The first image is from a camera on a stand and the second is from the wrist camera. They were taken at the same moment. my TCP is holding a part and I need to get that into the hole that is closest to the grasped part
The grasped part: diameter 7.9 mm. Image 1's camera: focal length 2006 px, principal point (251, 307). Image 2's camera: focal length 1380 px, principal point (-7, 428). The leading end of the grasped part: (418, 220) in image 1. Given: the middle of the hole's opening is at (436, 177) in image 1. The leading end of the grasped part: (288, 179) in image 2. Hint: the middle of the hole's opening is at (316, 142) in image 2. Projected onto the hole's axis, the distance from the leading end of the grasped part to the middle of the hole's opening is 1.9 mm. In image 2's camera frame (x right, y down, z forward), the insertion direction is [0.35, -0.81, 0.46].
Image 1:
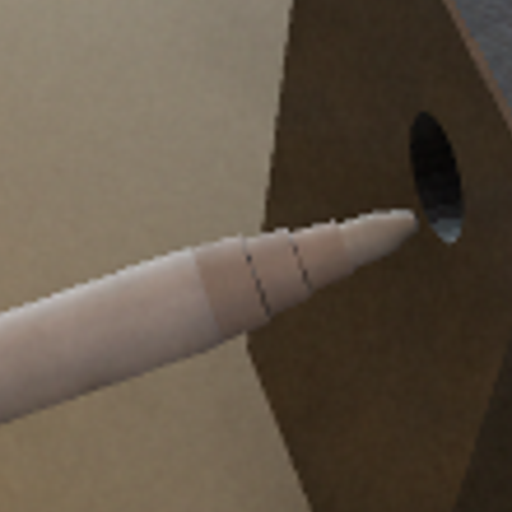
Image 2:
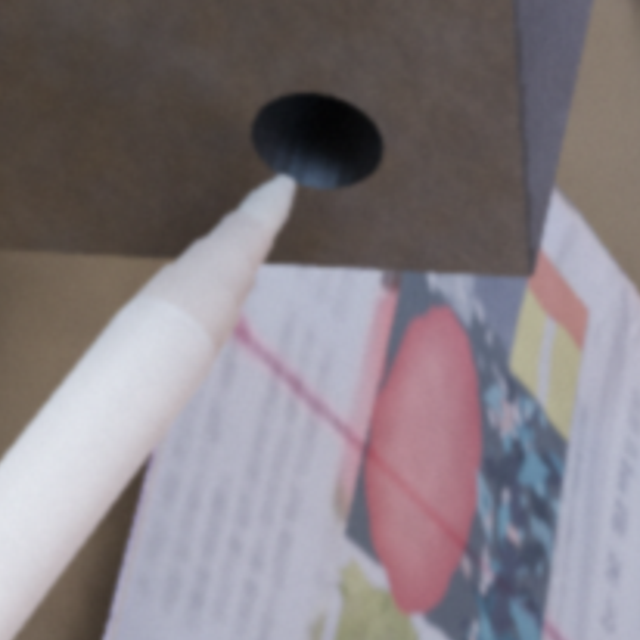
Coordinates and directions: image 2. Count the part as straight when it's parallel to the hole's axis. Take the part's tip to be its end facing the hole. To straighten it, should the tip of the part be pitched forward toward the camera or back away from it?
The tip should be pitched back away from the camera.
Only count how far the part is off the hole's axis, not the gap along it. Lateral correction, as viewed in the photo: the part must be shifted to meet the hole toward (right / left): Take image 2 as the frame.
Right
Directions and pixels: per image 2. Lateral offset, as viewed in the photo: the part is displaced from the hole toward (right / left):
Left
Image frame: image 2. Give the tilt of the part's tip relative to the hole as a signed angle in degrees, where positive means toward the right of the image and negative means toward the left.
+15°
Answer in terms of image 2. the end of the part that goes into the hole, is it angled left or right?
right
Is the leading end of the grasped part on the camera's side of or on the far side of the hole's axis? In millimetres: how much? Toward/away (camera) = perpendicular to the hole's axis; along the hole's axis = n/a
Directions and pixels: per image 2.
Far side, 2.7 mm
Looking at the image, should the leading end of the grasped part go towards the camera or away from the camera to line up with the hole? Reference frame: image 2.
Towards
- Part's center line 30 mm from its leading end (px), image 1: (47, 352)
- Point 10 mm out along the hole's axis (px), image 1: (312, 206)
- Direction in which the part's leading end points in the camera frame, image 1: [0.94, -0.34, -0.02]
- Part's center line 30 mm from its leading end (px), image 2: (71, 463)
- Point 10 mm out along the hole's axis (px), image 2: (283, 240)
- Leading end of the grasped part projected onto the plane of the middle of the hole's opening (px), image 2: (294, 161)
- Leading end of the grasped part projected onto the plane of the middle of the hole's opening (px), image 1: (442, 214)
